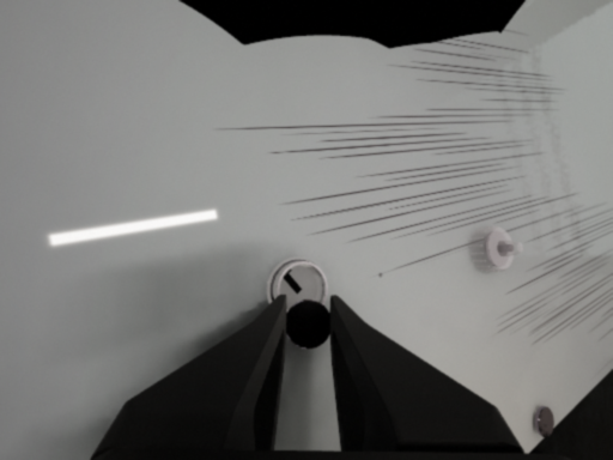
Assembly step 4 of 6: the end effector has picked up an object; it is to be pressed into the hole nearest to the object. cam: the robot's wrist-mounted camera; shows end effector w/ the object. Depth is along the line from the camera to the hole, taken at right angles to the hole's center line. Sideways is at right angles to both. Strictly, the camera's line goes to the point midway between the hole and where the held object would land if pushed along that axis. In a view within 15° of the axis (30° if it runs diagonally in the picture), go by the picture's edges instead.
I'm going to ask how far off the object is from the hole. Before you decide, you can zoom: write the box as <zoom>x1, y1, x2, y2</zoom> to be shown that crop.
<zoom>250, 240, 460, 450</zoom>
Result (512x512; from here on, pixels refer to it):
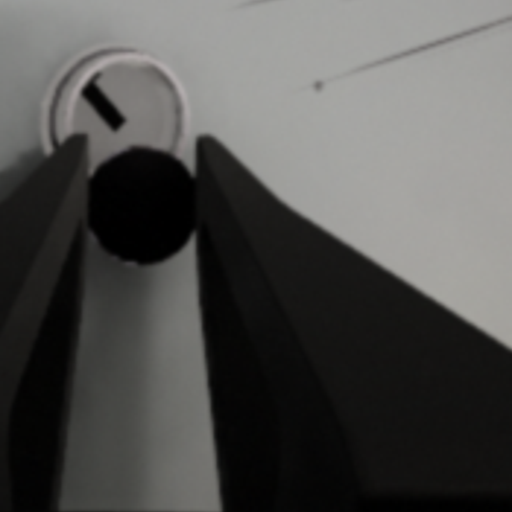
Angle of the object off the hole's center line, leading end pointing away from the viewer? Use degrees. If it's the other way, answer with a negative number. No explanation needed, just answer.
24.8
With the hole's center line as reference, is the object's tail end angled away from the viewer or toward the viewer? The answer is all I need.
Toward
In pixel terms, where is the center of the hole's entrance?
[130, 121]
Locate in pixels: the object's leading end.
[141, 202]
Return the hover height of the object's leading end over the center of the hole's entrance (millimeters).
4.6 mm
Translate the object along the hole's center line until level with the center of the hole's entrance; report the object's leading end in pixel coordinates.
[131, 197]
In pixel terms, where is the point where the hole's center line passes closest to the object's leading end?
[140, 123]
